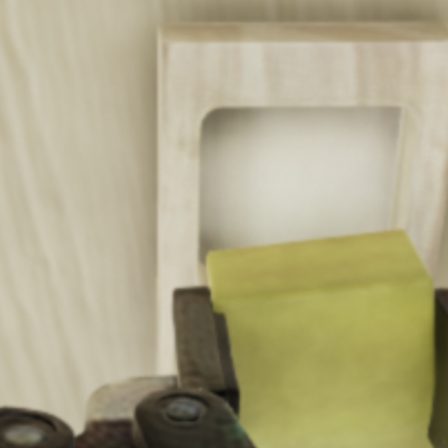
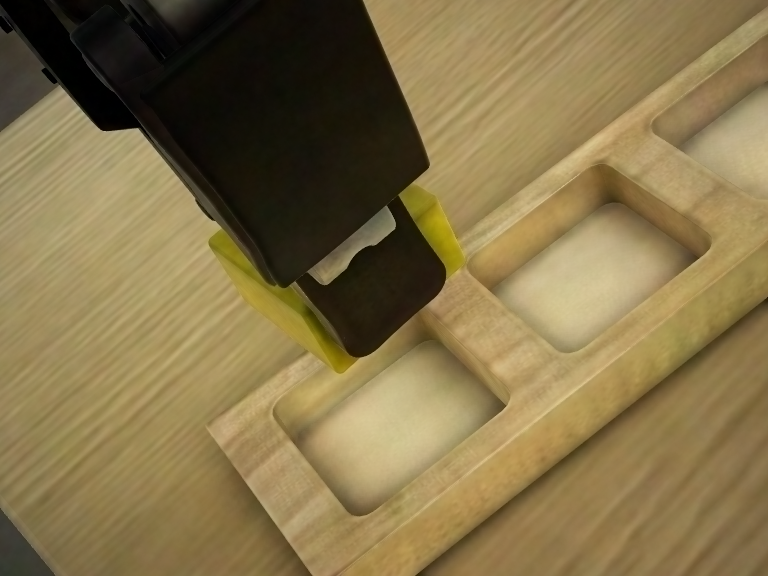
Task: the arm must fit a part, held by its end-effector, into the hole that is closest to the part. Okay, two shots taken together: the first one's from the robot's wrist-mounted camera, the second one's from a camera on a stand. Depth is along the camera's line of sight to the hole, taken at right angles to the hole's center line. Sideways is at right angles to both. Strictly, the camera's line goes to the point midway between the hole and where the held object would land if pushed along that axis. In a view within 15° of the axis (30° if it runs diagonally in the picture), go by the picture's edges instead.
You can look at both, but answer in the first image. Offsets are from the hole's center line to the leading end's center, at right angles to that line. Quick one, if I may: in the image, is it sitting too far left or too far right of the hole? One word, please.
left
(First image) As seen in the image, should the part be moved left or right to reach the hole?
Right
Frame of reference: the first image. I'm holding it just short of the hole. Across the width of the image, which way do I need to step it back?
To the right.
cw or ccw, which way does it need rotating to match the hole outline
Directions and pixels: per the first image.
cw
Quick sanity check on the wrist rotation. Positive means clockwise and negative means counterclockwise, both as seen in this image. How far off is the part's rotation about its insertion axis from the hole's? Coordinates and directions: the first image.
-8°
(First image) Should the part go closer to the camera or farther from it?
Closer
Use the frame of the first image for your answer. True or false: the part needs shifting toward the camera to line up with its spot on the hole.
True
